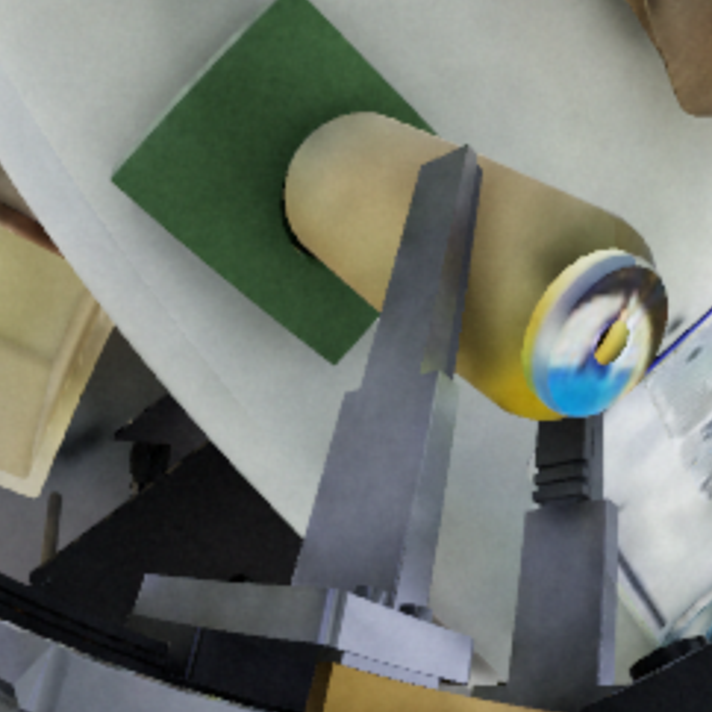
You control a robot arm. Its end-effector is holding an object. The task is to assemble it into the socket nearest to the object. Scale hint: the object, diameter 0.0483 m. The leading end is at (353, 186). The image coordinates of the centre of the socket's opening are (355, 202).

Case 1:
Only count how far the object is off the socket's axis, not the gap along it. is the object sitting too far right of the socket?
no
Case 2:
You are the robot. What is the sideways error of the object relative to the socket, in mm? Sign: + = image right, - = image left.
-2 mm
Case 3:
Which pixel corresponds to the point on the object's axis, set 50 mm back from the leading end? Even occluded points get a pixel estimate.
(434, 236)
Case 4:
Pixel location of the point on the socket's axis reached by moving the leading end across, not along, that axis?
(360, 205)
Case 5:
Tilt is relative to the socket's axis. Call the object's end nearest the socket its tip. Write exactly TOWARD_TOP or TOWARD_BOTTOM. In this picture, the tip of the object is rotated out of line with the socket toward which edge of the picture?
TOWARD_TOP
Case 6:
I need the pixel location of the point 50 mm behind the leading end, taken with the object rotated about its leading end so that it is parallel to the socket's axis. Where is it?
(408, 221)
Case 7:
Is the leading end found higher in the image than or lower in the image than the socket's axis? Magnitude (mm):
higher, 6 mm
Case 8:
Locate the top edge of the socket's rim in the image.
(354, 125)
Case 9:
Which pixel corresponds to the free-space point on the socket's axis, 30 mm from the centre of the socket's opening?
(385, 222)
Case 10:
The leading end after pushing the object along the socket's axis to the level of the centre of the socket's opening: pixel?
(349, 183)
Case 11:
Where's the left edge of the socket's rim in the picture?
(280, 208)
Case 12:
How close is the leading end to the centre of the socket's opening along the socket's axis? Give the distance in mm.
Hard to tell from this far: probably 0 to 10 mm. A closer look would settle it.
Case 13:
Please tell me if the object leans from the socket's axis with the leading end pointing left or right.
left
